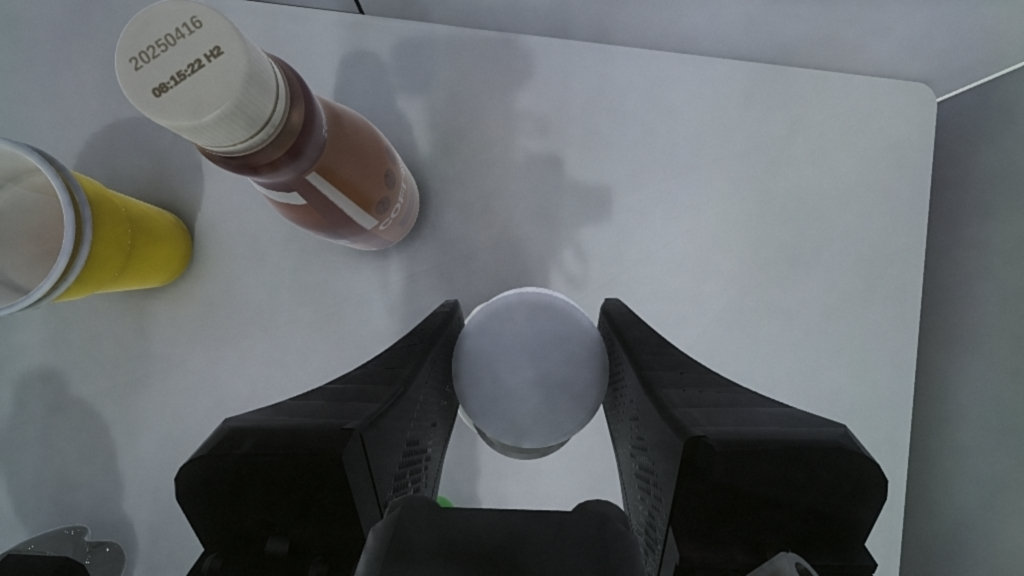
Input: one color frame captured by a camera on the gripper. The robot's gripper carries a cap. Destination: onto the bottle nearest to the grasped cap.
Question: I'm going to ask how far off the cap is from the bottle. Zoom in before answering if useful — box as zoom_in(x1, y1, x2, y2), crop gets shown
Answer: zoom_in(380, 170, 720, 510)
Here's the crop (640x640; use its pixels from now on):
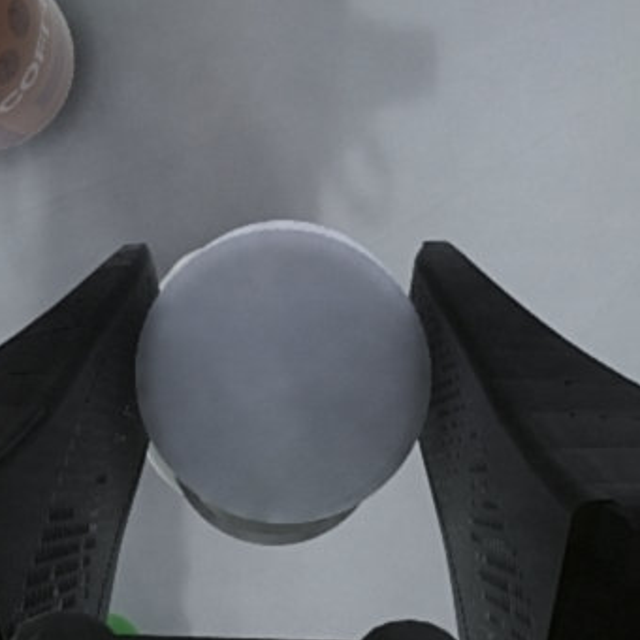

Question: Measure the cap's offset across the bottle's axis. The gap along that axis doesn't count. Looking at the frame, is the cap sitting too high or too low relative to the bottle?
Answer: Too high

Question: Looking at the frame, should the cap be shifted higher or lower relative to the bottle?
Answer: Lower

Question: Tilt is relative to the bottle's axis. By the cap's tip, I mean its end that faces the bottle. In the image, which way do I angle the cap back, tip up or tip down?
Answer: Tip down

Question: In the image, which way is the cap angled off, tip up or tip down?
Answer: Tip up

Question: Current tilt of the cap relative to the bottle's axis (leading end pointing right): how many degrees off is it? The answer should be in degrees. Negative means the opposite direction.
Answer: +6.3

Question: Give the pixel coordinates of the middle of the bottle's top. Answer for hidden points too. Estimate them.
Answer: (276, 437)

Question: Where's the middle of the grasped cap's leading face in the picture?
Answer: (283, 351)

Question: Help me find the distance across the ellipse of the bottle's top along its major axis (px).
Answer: 219 px

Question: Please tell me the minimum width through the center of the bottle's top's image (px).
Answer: 214 px

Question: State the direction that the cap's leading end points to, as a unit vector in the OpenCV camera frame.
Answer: [0.06, -0.04, 1.00]

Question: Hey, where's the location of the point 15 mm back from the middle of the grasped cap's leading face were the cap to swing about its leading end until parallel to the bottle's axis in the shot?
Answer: (294, 369)

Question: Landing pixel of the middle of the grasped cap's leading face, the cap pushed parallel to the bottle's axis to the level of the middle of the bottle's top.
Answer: (281, 347)
